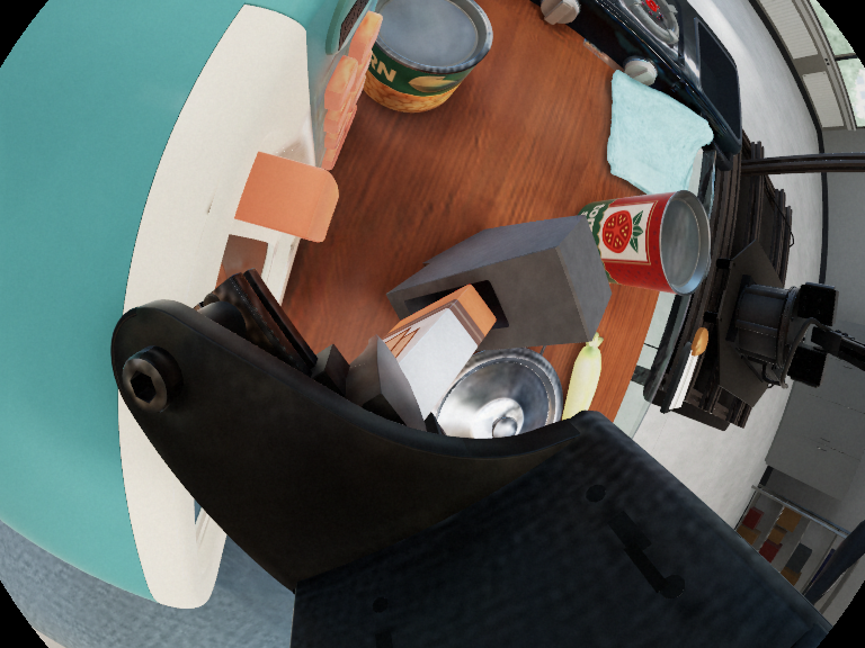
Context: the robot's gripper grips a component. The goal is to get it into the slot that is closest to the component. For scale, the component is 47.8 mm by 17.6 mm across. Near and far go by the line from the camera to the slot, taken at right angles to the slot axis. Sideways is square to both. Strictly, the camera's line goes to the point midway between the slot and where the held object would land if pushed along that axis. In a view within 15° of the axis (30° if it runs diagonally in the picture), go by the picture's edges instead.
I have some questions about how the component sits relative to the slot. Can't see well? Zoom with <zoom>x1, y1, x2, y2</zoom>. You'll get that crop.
<zoom>330, 170, 550, 390</zoom>
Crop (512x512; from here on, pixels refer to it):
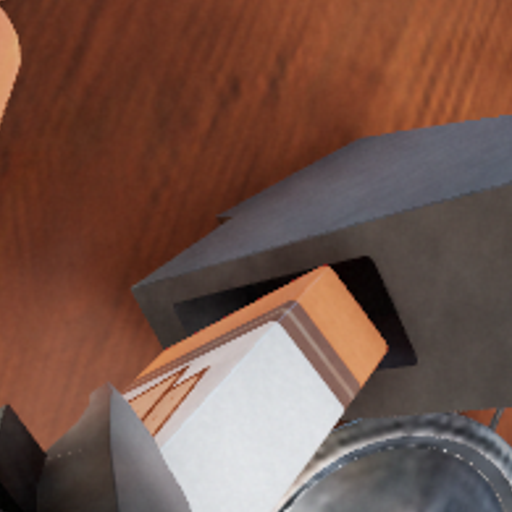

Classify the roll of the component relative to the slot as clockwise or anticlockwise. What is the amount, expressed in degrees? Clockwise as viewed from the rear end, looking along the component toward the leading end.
11° anticlockwise

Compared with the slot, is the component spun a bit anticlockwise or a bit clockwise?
anticlockwise

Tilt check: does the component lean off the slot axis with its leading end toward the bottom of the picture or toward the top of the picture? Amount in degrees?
5° up

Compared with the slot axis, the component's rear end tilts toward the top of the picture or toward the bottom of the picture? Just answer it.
down

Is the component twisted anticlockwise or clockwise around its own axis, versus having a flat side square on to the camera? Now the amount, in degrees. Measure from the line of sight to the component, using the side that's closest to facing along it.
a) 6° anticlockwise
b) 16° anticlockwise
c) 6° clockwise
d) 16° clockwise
d

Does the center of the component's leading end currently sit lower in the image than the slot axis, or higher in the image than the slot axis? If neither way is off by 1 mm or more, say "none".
none
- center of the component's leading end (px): [267, 346]
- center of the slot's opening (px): [283, 331]
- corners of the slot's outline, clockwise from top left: [170, 304], [370, 254], [420, 364], [217, 389]
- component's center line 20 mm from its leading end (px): [207, 415]

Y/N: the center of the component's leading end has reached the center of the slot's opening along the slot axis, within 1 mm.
no
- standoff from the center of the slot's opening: 5 mm
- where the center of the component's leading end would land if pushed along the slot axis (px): [282, 333]
